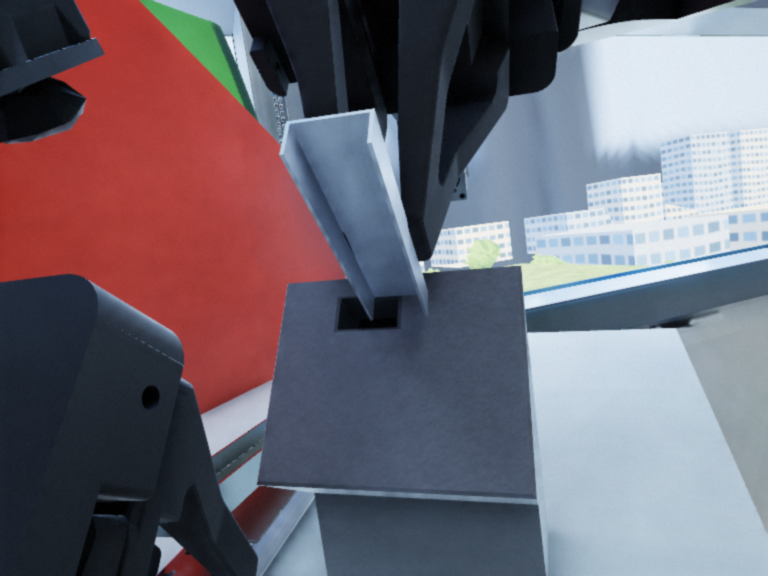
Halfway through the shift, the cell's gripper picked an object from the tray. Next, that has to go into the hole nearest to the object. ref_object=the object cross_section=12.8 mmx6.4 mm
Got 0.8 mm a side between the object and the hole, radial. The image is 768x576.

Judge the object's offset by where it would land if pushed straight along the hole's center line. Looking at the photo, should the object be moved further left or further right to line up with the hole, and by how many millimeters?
Further left, 8.3 mm

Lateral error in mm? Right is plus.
8.3 mm

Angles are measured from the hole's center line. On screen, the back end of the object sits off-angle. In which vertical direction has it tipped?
Up

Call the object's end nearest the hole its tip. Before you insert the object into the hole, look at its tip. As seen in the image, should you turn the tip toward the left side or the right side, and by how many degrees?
The right side, 3.7 degrees

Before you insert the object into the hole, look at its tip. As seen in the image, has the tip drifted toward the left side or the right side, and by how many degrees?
The left side, 3.7 degrees

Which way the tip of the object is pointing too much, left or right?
It points too much to the left.
